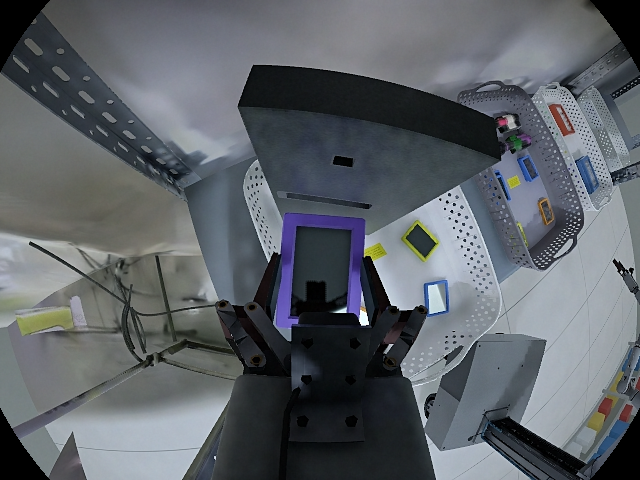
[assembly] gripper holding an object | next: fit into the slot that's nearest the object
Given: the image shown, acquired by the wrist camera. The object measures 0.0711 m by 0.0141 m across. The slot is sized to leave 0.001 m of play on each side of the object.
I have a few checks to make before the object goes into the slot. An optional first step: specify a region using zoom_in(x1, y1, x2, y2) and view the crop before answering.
zoom_in(200, 170, 410, 380)
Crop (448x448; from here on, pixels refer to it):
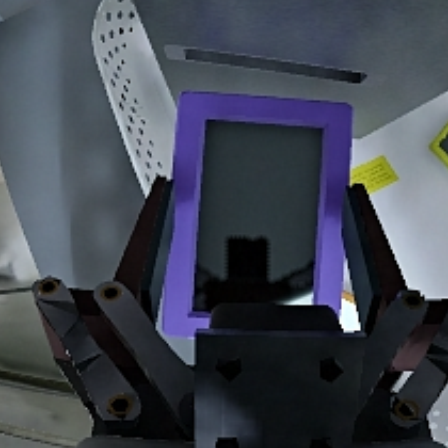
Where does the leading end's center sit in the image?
(266, 98)
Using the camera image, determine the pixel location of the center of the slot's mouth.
(275, 65)
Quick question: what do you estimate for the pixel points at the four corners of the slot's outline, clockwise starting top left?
(183, 47), (369, 74), (359, 84), (185, 59)
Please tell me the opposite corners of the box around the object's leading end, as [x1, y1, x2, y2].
[179, 88, 354, 108]
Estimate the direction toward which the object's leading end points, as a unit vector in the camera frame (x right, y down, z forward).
[0.07, -0.99, 0.11]
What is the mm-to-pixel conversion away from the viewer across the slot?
0.7
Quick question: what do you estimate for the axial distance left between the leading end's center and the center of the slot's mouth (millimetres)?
11.6 mm
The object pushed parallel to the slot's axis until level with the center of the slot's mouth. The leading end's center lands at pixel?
(269, 71)
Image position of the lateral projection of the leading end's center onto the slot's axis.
(272, 93)
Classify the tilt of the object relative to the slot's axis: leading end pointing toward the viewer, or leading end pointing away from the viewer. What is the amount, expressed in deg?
Toward, 1 degree
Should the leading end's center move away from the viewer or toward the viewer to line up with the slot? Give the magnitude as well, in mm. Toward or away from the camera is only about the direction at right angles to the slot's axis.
Hard to tell from this view: probably between 19.0 mm toward and 6.0 mm toward. I'd look again from closer, or from another side.
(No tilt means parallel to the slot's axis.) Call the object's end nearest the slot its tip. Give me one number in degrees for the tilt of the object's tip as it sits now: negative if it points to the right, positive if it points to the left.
+3°
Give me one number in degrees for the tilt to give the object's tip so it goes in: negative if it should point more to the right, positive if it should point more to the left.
-3°
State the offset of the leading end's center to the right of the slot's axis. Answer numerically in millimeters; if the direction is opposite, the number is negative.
-2.1
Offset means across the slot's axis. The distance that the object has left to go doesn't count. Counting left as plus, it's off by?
2.1 mm
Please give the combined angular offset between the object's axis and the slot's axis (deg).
3 degrees
